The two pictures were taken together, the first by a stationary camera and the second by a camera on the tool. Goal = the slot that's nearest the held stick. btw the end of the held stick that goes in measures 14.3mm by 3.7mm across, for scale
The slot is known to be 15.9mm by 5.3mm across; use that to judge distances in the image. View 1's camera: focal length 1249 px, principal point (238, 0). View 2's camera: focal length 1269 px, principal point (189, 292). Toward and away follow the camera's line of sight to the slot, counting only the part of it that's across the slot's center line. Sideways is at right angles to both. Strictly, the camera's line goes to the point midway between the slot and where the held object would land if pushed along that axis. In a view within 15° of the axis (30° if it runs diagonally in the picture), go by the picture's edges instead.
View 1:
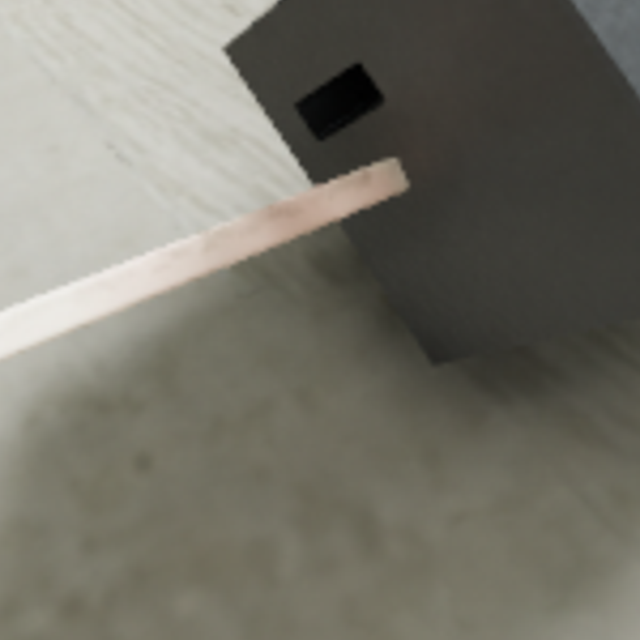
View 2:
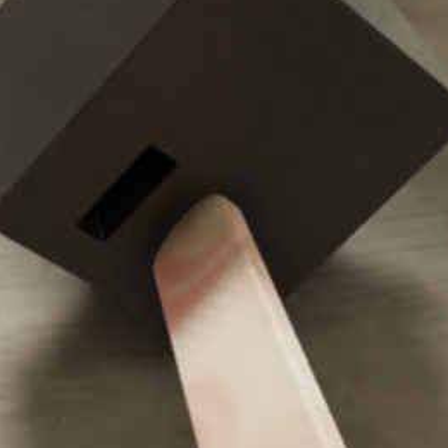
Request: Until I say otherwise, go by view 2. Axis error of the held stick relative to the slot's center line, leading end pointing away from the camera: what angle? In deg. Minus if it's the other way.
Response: 14
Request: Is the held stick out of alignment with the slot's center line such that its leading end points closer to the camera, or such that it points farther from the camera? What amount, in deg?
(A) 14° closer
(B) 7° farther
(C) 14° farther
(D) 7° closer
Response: C
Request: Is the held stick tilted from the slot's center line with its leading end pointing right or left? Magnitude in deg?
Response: right, 1°
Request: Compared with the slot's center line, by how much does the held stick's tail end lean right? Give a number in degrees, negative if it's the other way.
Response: -1
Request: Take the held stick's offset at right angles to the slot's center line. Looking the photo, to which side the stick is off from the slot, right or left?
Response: Right
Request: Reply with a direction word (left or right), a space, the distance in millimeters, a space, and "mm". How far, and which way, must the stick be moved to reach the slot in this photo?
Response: left 7.1 mm
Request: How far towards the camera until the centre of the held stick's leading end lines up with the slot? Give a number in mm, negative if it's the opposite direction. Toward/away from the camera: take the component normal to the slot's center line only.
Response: 7.0
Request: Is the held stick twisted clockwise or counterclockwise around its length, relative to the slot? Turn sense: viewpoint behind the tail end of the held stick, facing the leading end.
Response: clockwise
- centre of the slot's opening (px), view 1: (338, 103)
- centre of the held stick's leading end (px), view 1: (386, 179)
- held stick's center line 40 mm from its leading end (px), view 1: (73, 308)
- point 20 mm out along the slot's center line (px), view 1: (205, 195)
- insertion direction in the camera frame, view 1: [0.73, -0.43, 0.54]
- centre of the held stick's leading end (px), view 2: (191, 224)
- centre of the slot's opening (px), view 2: (126, 195)
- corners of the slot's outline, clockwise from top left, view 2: (150, 144), (179, 163), (103, 243), (74, 226)
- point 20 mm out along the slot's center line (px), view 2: (154, 286)
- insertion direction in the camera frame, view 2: [-0.21, -0.62, 0.76]
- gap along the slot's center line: 1.7 mm
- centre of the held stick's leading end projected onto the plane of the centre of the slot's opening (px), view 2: (188, 217)
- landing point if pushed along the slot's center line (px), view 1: (397, 171)
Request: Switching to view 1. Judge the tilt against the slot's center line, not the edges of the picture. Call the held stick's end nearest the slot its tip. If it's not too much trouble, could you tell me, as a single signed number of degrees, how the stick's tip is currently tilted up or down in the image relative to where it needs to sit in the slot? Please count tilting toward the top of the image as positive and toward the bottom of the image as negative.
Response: -12°
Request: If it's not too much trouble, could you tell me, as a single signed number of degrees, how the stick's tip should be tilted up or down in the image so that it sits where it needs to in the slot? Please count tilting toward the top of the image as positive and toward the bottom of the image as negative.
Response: +12°
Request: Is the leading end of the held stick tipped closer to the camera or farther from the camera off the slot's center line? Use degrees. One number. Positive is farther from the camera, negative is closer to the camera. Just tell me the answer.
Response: 7
